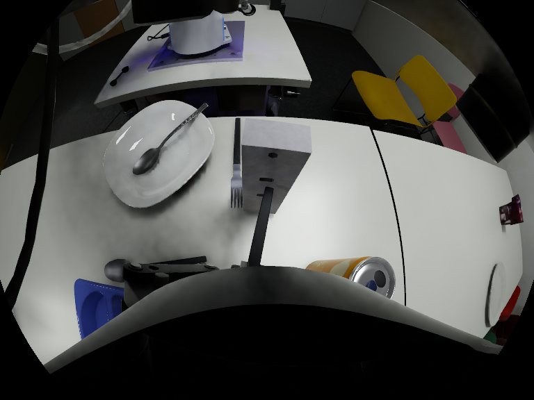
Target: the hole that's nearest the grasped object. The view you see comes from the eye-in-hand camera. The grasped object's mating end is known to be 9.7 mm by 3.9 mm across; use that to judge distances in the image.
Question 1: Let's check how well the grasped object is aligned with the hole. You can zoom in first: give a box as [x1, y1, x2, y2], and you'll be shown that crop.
[200, 140, 300, 240]
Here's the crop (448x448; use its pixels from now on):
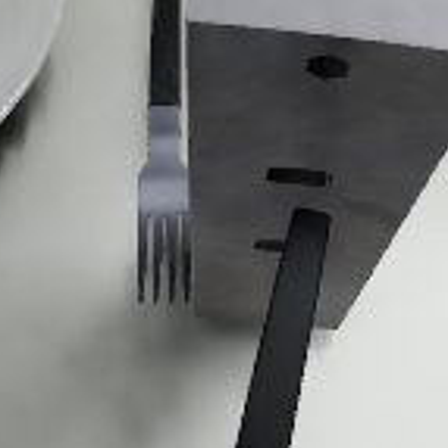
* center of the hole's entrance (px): (299, 176)
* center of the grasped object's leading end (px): (313, 210)
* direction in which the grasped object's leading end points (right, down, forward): [0.19, -0.90, 0.39]
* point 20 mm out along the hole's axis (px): (293, 263)
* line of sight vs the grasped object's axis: 63 deg
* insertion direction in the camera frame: [0.06, -0.95, 0.32]
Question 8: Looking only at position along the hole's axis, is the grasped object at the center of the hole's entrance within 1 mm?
no
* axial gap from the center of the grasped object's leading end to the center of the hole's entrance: 5 mm
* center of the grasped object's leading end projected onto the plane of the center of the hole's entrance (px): (314, 188)
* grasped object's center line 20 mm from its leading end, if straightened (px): (307, 297)
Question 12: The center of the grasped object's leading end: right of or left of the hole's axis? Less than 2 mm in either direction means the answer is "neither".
right
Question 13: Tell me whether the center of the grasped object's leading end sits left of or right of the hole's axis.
right
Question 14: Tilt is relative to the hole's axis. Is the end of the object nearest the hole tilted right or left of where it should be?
right
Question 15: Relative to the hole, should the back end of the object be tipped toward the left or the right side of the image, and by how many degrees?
Toward the right side, 8 degrees
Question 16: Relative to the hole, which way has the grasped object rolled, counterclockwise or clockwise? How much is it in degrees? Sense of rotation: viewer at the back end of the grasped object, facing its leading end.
Can't tell exactly from this view: somewhere between 29 deg clockwise and 5 deg counterclockwise. A closer look or another angle would help.
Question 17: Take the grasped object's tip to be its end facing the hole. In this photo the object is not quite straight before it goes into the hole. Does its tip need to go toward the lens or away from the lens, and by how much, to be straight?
Toward the lens, 4°
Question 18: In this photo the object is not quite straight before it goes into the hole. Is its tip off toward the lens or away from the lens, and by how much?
Away from the lens, 4°
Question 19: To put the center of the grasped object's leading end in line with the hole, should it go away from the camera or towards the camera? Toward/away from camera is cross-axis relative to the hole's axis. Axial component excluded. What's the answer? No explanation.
towards
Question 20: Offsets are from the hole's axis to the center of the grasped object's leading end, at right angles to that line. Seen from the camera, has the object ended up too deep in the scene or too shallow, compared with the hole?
Too deep
